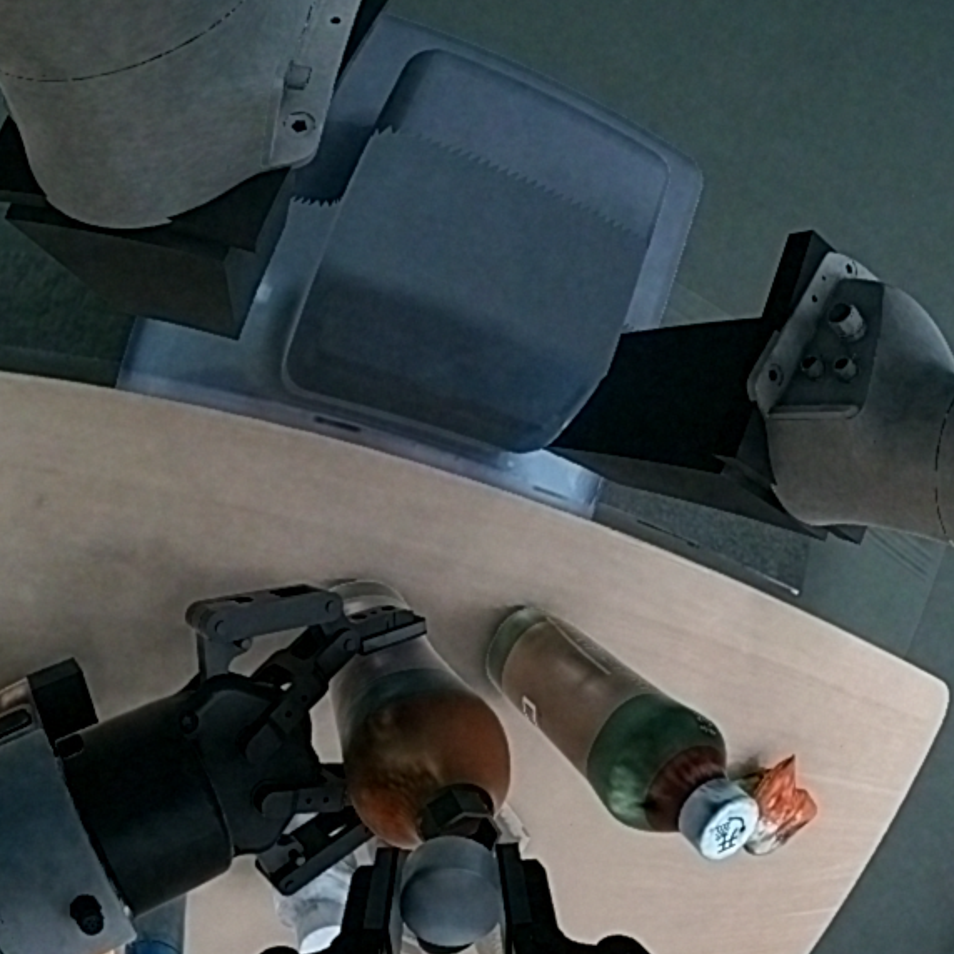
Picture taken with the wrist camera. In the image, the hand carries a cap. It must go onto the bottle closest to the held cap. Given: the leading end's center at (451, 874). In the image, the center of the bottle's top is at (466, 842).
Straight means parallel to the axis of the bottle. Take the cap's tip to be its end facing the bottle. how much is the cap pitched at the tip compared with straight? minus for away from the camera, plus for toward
-8.7°
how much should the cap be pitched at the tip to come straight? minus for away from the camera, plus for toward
+8.7°
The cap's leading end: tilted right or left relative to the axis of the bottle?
right
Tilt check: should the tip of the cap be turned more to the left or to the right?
left
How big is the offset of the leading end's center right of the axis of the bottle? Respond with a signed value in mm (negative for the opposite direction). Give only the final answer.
-9
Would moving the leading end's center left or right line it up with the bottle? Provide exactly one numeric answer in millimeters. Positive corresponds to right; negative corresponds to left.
9
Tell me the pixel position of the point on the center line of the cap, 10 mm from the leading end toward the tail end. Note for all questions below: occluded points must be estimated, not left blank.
(451, 895)
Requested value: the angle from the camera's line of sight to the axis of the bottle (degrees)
41.5°
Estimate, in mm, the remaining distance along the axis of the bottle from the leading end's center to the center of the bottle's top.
12 mm
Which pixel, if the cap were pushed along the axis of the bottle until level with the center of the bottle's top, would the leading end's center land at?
(440, 851)
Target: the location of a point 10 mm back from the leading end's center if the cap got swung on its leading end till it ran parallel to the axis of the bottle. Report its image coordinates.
(461, 895)
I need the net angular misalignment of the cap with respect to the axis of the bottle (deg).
17.2°
